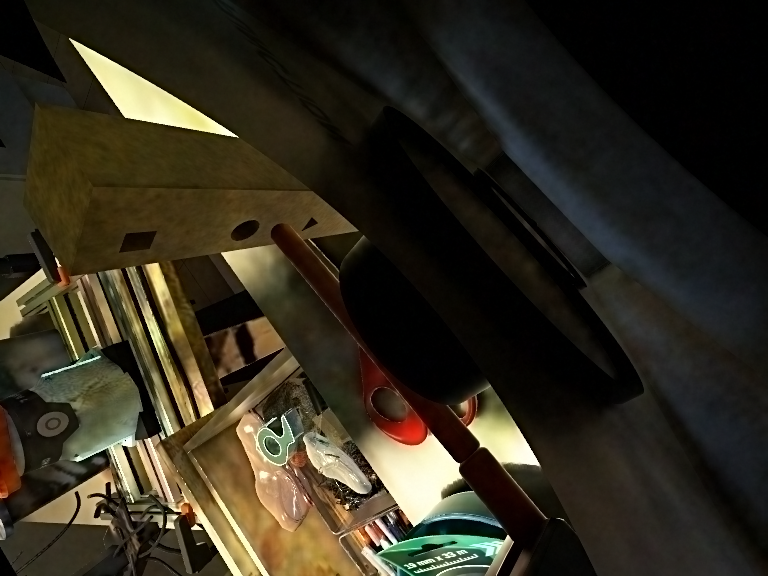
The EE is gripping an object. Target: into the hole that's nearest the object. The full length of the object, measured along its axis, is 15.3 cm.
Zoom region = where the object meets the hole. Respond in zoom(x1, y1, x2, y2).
zoom(200, 150, 350, 300)
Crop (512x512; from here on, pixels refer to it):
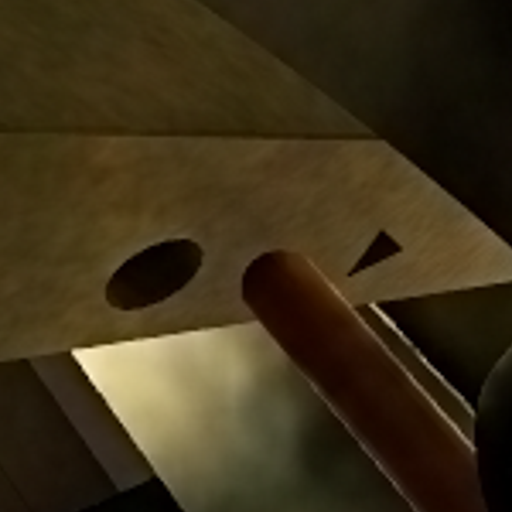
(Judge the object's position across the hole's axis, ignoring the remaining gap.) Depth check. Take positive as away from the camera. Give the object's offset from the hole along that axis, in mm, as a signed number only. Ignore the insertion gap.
-2
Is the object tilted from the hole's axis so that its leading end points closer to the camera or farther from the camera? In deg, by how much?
14° farther
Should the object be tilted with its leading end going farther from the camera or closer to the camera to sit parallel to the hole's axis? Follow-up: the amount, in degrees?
14° closer
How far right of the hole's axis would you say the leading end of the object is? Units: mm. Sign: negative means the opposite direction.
+10
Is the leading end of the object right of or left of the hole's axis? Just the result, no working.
Right
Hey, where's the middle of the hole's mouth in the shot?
(155, 275)
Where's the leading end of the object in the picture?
(269, 273)
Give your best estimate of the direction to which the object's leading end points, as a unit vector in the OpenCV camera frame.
[-0.63, -0.69, 0.36]
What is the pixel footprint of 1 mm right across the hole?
8.9
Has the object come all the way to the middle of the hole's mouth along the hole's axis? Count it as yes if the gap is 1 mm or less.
No
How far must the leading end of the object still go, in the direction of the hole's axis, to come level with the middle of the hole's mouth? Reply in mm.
8 mm
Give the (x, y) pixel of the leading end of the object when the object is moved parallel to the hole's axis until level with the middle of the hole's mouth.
(228, 219)
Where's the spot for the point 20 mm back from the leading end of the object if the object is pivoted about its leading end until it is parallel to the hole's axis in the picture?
(371, 407)
